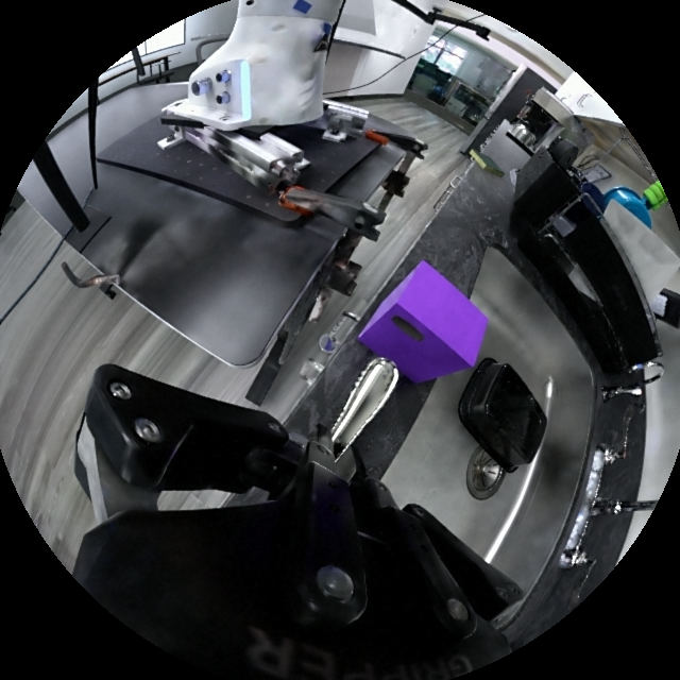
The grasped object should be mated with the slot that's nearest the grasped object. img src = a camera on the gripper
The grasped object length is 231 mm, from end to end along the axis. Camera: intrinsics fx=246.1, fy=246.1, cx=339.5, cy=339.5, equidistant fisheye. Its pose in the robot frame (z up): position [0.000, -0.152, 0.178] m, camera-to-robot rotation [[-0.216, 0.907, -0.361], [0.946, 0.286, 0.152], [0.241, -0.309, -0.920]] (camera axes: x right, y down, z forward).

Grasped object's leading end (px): (389, 361)
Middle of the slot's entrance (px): (407, 328)
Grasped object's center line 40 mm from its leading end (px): (350, 421)
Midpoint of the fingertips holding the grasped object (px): (327, 450)
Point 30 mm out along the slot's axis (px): (385, 367)
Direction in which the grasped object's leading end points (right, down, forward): [0.56, -0.76, 0.32]
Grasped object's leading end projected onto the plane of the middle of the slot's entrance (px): (408, 328)
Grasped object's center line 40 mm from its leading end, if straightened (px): (352, 422)
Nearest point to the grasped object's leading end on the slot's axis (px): (389, 361)

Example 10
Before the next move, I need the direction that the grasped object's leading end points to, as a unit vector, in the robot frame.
[-0.93, 0.37, 0.07]

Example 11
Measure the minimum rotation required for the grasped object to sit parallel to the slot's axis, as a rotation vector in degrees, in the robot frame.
[-2, -4, 1]

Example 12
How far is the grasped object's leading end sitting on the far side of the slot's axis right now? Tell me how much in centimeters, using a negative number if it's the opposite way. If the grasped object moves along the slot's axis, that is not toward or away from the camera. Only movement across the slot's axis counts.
-0.02

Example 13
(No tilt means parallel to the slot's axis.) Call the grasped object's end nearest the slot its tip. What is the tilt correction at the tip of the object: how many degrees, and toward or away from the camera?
4.0° away from the camera

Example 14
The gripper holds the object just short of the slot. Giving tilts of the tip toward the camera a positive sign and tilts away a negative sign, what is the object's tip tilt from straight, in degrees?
+4.0°

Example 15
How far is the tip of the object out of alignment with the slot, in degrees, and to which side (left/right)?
1.5 degrees, right

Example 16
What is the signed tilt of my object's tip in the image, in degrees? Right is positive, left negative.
1.5°

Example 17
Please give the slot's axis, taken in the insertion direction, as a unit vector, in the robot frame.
[-0.93, 0.36, 0.00]
